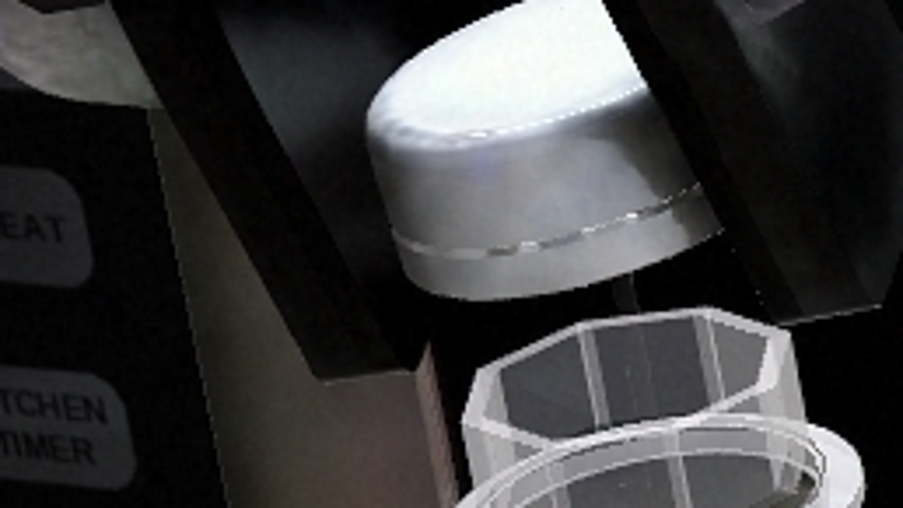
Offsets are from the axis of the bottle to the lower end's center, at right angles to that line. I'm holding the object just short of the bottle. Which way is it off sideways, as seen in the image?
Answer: Right.
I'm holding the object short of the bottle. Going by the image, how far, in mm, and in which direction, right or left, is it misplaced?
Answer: 1 mm, right
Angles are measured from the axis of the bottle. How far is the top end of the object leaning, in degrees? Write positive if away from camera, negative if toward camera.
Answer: +2°
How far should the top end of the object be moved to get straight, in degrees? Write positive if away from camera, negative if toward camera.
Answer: -2°
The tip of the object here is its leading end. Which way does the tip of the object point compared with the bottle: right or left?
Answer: Right
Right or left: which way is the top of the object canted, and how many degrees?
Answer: Left, 8 degrees
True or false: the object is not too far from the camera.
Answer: False
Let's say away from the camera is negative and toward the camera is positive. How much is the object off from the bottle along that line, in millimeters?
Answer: -4 mm
